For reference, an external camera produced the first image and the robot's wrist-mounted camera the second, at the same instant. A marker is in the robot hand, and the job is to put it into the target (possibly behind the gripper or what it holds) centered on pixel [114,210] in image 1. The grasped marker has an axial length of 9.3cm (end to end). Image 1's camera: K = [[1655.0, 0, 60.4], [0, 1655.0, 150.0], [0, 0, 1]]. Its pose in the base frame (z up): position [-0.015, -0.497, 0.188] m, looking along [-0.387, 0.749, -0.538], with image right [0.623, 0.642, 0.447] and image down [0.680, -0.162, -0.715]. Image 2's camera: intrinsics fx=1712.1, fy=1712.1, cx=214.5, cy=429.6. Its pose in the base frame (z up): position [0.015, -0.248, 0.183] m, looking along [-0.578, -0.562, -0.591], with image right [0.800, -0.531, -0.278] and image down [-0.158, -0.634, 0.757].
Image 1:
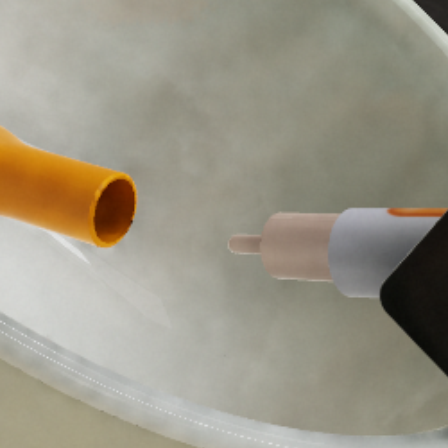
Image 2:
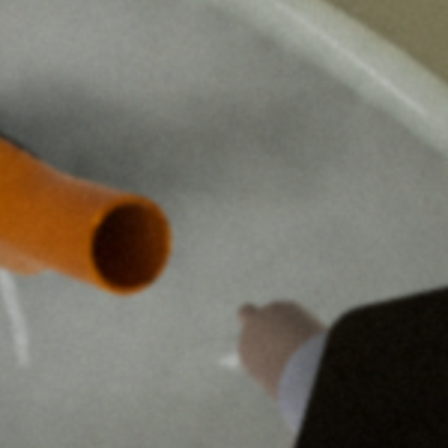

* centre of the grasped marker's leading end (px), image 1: (229, 243)
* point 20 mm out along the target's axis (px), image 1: (240, 249)
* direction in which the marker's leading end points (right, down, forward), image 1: [-0.74, 0.01, 0.67]
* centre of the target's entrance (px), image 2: (129, 245)
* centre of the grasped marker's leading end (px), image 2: (244, 310)
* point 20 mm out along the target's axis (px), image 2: (238, 281)
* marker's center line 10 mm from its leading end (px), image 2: (289, 353)
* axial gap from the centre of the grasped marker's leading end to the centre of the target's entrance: 20.1 mm
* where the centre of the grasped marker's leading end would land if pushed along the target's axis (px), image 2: (135, 272)
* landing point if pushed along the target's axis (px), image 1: (103, 204)
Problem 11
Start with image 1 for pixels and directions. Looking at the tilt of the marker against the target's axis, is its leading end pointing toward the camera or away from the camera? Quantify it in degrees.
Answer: away, 6 deg
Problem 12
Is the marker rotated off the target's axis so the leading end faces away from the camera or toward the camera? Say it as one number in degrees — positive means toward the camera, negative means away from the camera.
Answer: -6
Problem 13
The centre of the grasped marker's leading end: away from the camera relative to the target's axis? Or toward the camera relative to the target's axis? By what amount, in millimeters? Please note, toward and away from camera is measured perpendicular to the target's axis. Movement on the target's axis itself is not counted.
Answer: toward, 2.9 mm
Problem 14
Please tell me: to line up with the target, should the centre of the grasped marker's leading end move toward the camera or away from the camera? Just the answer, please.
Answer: away
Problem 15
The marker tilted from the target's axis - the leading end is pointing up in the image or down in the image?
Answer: down
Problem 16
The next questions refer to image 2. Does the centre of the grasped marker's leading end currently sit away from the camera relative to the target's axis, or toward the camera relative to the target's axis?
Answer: away
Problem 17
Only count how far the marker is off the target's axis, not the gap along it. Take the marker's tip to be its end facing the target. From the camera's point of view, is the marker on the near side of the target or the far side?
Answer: The far side.
